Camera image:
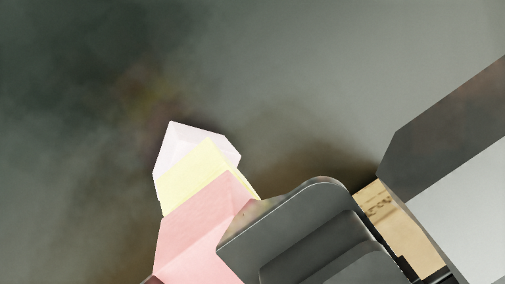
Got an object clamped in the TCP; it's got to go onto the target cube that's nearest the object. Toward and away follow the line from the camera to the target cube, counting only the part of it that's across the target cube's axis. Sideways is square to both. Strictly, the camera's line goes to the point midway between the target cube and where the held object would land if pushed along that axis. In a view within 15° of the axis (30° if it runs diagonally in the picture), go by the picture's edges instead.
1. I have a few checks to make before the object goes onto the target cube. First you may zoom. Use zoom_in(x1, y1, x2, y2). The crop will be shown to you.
zoom_in(120, 104, 300, 284)
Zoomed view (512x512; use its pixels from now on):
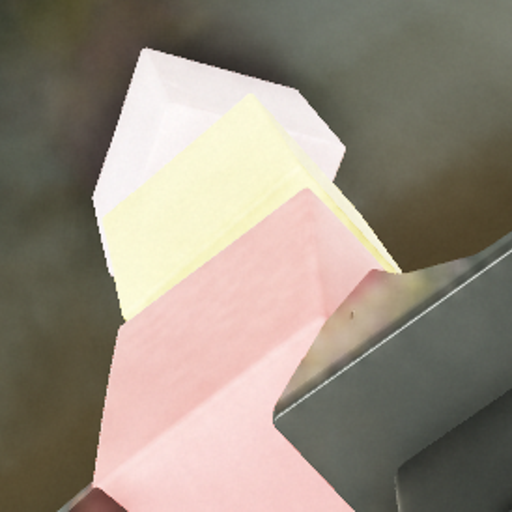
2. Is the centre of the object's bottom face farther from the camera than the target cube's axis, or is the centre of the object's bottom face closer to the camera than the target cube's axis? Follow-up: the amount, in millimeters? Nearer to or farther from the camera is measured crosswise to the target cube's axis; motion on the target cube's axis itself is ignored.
0 mm
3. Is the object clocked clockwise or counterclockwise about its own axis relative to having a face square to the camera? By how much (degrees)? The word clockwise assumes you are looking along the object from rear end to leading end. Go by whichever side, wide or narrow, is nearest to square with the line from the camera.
35° counterclockwise
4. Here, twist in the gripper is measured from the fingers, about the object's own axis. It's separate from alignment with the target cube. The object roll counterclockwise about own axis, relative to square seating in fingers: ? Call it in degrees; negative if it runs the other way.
1
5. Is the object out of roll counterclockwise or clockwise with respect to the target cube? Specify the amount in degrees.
1° counterclockwise
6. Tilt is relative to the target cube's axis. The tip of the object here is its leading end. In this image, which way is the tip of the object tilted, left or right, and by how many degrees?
Right, 11 degrees
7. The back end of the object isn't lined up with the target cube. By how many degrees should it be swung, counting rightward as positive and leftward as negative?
+11°
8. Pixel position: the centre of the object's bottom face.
(291, 334)
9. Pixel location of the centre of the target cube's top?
(281, 311)
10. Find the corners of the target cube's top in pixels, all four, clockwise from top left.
(118, 317), (301, 163), (427, 305), (262, 446)
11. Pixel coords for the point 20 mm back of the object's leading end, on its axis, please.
(298, 419)
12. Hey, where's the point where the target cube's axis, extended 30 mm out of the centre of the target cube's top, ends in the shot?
(337, 426)
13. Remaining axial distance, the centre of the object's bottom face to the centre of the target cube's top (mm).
7 mm
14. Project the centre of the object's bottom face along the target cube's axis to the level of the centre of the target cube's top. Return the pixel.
(279, 310)
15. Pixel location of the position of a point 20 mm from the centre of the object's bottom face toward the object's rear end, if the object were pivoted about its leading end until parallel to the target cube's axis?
(329, 412)
